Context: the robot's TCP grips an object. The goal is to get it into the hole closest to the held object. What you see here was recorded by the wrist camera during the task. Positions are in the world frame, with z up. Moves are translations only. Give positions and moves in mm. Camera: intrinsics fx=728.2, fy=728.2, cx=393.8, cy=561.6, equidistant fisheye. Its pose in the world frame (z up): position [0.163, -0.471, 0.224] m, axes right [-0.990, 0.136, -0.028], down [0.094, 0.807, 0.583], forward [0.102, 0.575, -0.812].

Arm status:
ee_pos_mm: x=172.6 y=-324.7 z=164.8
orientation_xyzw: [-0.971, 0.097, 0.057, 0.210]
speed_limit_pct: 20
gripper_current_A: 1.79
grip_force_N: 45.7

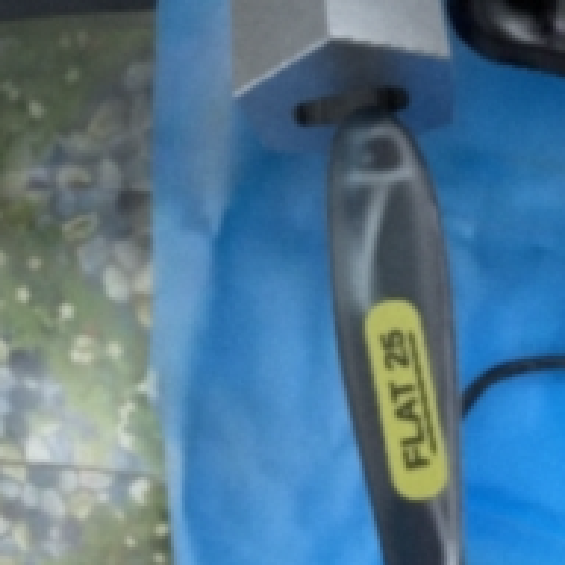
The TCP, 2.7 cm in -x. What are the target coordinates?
x=145.6 y=-324.7 z=164.8
